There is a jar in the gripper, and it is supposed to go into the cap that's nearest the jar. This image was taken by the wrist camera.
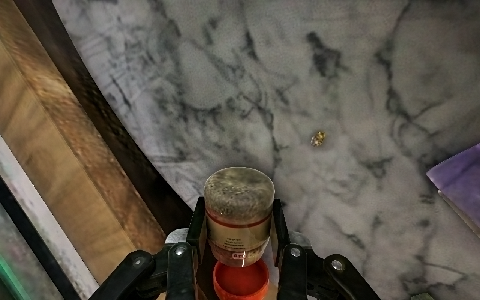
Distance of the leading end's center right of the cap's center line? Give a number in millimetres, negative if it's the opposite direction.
-3
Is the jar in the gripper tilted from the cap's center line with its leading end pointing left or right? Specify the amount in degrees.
1.2° left
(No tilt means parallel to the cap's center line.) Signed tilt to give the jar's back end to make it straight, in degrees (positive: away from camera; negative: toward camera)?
+7.4°
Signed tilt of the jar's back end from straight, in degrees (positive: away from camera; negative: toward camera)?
-7.4°
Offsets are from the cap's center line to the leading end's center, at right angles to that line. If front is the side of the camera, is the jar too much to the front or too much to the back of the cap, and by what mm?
Too much to the front, 2 mm.
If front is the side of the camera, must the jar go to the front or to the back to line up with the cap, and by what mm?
To the back, 2 mm.
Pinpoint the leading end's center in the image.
(237, 242)
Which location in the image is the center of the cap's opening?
(241, 271)
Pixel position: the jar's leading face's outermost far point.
(238, 223)
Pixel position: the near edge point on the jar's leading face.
(237, 267)
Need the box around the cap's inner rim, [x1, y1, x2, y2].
[215, 252, 267, 295]
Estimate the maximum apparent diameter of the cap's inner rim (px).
52
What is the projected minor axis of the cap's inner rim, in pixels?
43
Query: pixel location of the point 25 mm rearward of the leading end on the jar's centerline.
(238, 215)
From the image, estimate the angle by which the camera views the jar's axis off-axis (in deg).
42.8
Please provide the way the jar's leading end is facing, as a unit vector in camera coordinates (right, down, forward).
[-0.03, 0.92, 0.39]
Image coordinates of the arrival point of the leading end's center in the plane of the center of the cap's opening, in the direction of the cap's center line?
(237, 272)
